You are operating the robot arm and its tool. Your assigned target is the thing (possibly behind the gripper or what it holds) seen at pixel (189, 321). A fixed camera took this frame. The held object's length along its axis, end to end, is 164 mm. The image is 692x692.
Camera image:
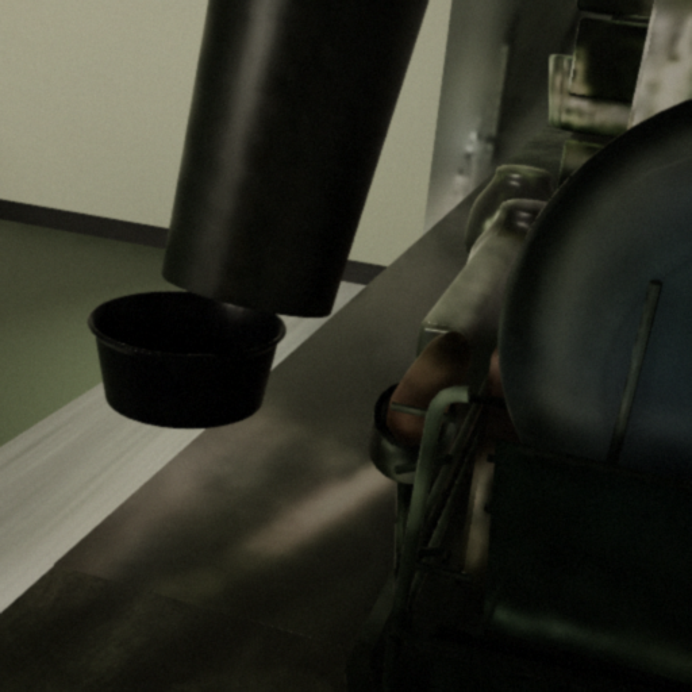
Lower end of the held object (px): (247, 293)
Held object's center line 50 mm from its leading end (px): (274, 173)
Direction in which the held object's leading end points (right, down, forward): [-0.24, 0.95, 0.18]
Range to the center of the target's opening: 41.1 cm
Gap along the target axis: 2.22 cm
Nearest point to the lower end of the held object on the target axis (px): (190, 273)
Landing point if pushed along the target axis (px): (244, 344)
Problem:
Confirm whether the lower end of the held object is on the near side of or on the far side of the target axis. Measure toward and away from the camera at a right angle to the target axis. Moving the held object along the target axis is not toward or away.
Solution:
Near side
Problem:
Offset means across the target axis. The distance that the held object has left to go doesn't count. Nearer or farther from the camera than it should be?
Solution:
nearer
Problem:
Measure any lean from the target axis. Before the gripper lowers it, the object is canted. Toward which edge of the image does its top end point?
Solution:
Right
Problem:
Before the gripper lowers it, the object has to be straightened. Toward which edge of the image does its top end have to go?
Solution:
Left
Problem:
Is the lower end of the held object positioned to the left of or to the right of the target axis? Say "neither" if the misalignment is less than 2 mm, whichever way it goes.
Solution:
Right
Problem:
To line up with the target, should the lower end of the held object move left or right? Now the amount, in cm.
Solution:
Left, 2.39 cm
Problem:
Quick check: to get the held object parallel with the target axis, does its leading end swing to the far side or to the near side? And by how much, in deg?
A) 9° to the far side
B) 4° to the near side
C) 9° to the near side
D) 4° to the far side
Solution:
A
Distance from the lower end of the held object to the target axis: 3.46 cm
